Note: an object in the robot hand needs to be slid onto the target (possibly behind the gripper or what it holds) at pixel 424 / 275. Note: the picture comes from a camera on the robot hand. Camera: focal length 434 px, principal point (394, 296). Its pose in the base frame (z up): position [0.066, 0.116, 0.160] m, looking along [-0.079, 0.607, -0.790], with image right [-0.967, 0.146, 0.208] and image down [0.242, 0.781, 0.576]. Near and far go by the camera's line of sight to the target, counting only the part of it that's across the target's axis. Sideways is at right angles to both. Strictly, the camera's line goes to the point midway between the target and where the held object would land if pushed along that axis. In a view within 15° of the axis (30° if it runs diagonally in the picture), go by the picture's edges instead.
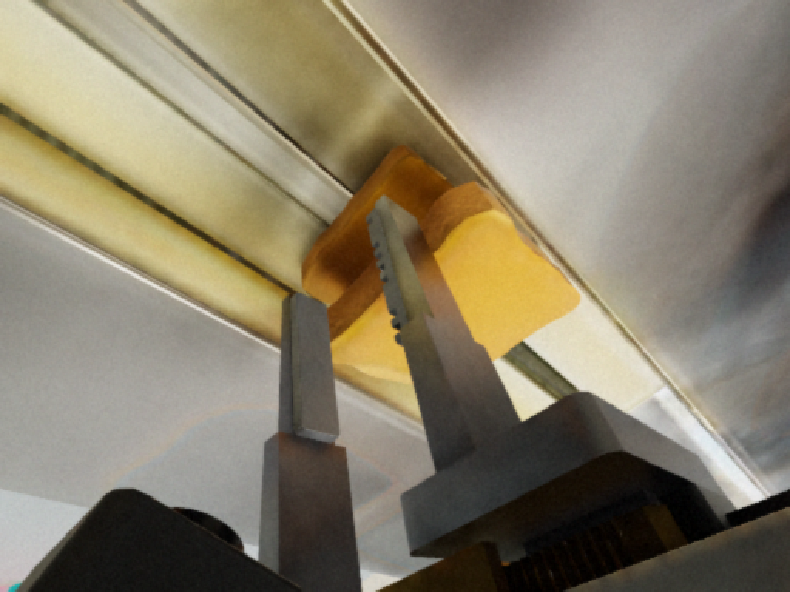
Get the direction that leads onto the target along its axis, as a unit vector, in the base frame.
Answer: [0.00, 0.00, -1.00]

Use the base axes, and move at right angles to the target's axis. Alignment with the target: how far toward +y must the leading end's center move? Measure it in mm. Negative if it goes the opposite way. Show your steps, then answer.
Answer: Move to the right ≈ -3.6 mm, along [-0.96, -0.28, 0.00]
Move away from the viewer ≈ 0.4 mm, along [-0.28, 0.96, 0.00]
y: -3.6 × -0.28 + 0.4 × 0.96 = 1.4 mm
Answer: 1.4

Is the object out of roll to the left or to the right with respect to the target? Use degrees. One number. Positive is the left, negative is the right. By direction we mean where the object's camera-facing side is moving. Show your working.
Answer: Across its leading end, its midline runs from (375, 351) to (530, 235)
Matched to the target, that would run from (380, 353) to (527, 232)
So it's rolled about 5° to the right
Answer: -5

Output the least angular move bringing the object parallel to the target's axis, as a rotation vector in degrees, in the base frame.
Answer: [18, 6, 0]

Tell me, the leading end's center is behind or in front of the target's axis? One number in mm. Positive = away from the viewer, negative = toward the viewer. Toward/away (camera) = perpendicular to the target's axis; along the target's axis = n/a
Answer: -0.4

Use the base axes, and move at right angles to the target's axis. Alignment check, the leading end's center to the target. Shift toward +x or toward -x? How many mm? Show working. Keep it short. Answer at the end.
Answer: Move to the right ≈ -3.6 mm, along [-0.96, -0.28, 0.00]
Move away from the viewer ≈ 0.4 mm, along [-0.28, 0.96, 0.00]
x: -3.6 × -0.96 + 0.4 × -0.28 = 3.3 mm
Answer: 3.3 mm +x

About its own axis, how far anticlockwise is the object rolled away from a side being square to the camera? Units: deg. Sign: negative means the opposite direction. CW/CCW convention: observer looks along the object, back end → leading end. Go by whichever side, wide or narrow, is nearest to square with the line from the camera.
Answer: 18

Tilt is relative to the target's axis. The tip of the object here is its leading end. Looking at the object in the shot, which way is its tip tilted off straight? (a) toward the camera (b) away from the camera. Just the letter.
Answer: a

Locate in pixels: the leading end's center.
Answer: (446, 298)

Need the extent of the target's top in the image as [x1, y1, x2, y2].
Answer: [291, 146, 543, 363]

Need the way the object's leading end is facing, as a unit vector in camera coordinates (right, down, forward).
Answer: [-0.34, -0.76, 0.55]

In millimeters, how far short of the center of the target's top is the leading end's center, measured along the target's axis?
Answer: 19.7 mm

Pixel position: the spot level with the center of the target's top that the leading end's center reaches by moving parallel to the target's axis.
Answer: (432, 270)
